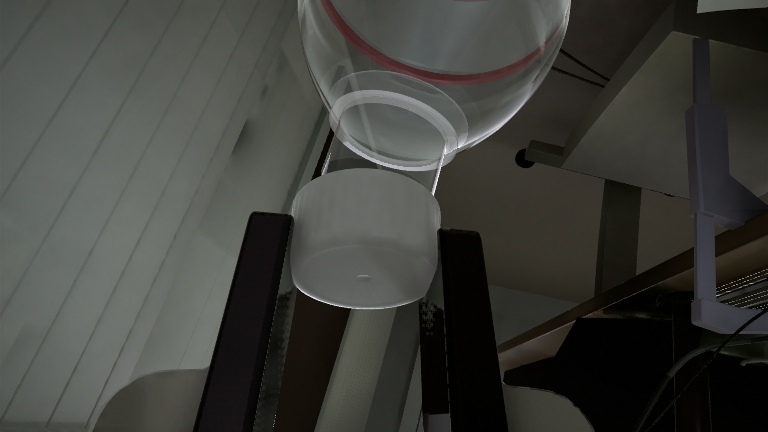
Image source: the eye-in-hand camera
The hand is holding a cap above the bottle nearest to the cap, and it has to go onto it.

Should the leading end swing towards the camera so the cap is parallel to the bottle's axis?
Yes
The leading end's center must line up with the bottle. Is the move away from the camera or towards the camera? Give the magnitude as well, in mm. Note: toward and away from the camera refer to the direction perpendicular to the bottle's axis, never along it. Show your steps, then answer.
Leading end at (366, 217), bottle at (391, 138)
Gap along the axis ≈ 22.0 mm
Pushed straight on, it lands at (396, 121)
Its miss has a component of 17.8 px towards the camera
Scale that way ≈ 2.54 px/mm
Offset = 17.8 / 2.54 = 7.0 mm
Answer: 7.0 mm away
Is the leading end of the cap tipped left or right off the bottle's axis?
Left
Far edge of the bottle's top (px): (382, 167)
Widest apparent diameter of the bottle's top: 133 px
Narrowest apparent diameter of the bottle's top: 70 px
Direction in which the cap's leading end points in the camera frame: [0.02, -0.81, 0.58]
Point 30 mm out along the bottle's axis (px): (351, 266)
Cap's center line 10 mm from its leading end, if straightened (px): (350, 267)
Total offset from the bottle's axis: 7.0 mm
